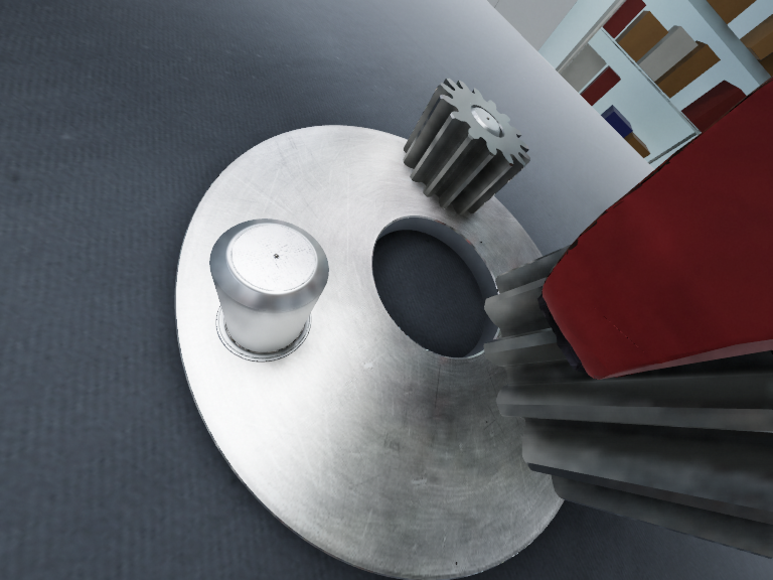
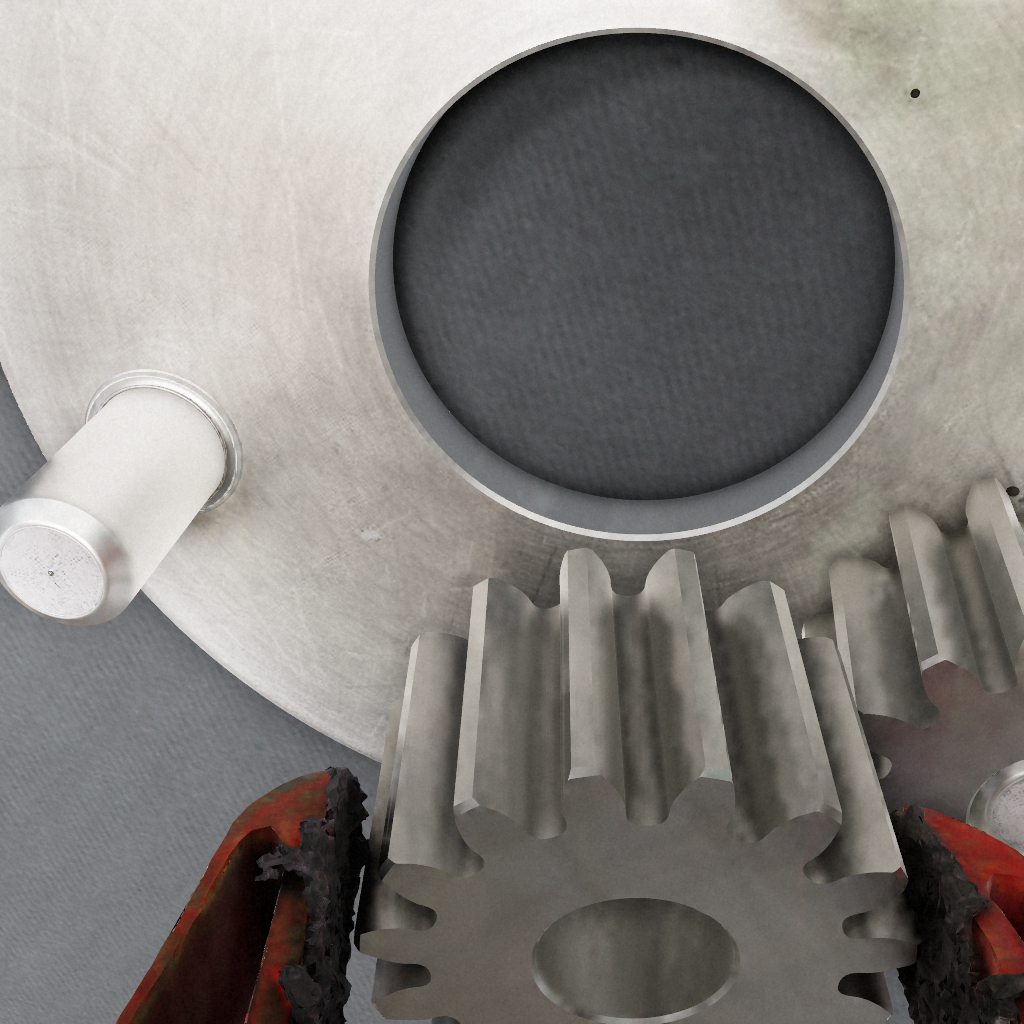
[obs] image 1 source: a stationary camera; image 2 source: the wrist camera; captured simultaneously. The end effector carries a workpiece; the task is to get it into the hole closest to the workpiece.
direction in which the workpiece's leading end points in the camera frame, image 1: [-0.55, 0.34, 0.76]
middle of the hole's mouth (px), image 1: (443,279)
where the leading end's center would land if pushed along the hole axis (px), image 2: (637,585)
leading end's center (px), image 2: (619,727)
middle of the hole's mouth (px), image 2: (629,313)
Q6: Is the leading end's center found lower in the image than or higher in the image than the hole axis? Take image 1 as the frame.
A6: lower
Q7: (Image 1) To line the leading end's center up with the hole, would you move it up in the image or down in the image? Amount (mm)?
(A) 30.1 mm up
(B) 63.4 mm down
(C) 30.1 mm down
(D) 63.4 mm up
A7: A
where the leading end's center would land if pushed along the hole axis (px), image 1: (468,380)
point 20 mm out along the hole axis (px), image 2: (610,403)
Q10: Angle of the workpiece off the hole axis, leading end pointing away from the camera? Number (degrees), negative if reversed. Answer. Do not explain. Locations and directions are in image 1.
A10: -6
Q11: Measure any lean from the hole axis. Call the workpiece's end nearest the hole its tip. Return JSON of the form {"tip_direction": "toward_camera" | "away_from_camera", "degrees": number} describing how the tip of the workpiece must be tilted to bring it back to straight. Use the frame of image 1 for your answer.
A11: {"tip_direction": "away_from_camera", "degrees": 6}
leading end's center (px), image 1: (550,367)
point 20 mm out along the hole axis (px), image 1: (490,245)
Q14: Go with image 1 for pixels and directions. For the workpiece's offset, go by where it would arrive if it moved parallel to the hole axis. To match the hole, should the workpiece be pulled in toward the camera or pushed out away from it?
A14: Pushed out
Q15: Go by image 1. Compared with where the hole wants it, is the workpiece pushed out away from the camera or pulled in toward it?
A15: Pulled in
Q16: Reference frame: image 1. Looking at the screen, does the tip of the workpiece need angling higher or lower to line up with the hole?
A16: Lower
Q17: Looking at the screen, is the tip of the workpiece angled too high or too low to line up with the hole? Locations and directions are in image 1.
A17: Too high
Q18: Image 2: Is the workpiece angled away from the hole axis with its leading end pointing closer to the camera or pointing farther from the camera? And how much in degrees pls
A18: closer, 2°
